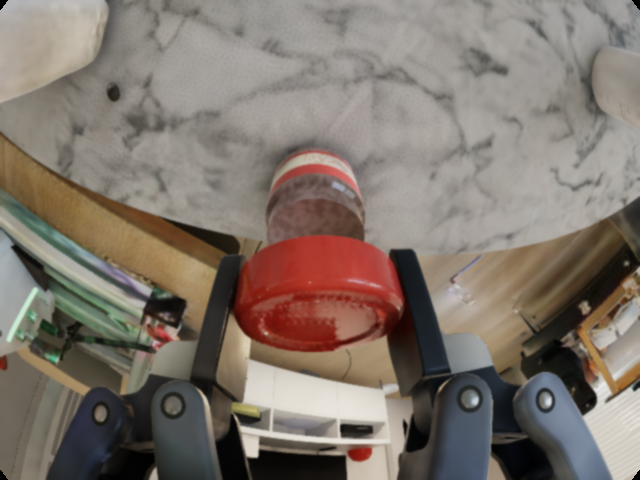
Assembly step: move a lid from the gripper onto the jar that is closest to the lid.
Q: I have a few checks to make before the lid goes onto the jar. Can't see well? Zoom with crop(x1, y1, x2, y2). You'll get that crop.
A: crop(170, 30, 550, 410)
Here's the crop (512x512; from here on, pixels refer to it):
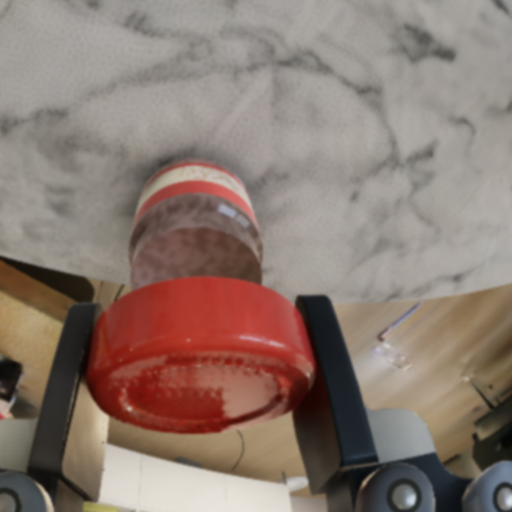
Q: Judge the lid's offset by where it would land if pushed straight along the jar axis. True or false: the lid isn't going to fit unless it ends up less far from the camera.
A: False
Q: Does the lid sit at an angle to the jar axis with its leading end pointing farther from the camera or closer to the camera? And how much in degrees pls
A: closer, 10 degrees
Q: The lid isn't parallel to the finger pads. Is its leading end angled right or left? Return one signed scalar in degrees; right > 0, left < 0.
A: -1
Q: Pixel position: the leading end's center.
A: (199, 345)
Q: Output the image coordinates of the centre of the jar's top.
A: (196, 284)
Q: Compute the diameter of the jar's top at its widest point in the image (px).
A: 132 px
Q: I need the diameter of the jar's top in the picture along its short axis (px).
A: 102 px
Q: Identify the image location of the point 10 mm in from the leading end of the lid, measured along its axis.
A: (201, 389)
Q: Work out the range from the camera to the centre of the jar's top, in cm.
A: 10.9 cm
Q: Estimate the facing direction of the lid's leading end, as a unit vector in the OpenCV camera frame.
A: [-0.04, -0.76, 0.65]
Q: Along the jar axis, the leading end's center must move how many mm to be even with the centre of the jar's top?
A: 34.5 mm
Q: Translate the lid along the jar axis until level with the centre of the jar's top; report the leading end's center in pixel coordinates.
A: (197, 251)
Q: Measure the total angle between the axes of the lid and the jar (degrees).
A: 10 degrees
